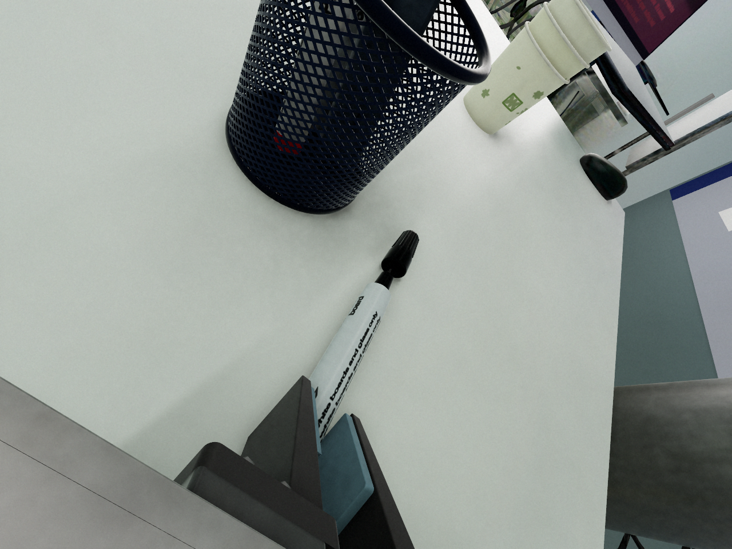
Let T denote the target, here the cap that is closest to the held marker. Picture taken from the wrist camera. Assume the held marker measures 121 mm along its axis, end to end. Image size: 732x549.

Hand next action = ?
It's lined up and straight, so guide it straight in.
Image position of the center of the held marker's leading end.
[390, 269]
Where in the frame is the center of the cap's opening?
[393, 268]
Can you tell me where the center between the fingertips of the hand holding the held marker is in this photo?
[305, 429]
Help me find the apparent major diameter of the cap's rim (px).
23
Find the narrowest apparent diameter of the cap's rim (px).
15
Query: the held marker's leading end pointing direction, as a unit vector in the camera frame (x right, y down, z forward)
[0.40, -0.65, 0.65]
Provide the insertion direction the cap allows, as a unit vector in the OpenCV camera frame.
[0.41, -0.66, 0.63]
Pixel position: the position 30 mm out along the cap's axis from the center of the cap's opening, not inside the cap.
[373, 305]
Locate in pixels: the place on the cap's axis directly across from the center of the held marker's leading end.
[392, 269]
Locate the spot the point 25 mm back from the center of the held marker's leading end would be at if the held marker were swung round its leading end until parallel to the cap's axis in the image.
[373, 299]
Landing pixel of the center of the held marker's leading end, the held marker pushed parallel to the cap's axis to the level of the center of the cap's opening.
[391, 268]
